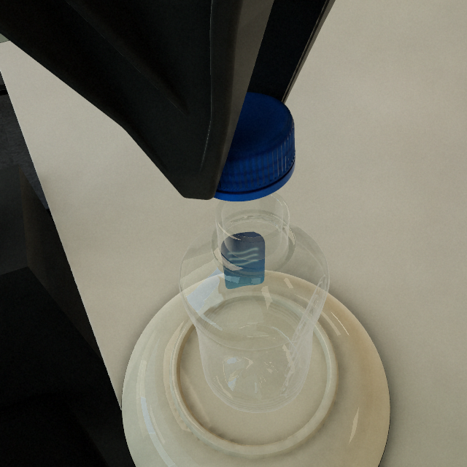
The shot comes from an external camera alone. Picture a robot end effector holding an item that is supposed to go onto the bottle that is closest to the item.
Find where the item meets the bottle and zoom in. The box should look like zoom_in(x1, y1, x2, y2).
zoom_in(140, 70, 350, 280)
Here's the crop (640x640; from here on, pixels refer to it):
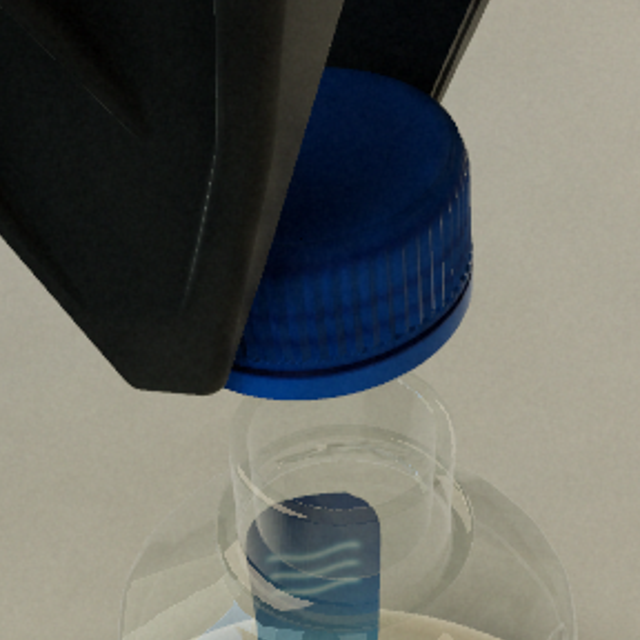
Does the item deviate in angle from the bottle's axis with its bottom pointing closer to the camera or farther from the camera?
Closer
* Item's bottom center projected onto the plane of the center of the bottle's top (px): (319, 442)
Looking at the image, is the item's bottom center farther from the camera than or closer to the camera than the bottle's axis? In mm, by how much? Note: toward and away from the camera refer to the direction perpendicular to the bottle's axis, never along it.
1 mm closer
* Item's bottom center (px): (313, 290)
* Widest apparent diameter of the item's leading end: 317 px
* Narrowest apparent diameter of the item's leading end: 202 px
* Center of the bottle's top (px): (341, 434)
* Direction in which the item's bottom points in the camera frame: [0.12, 0.66, 0.75]
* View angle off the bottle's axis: 42 degrees
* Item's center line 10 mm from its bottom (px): (302, 209)
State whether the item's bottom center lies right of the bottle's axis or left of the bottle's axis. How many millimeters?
3 mm left
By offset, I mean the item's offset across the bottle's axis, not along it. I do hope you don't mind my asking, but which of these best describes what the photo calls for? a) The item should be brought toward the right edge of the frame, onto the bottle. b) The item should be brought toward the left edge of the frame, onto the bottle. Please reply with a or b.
a
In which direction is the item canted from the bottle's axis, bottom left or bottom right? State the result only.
Right
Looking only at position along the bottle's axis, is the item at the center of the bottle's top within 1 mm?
No
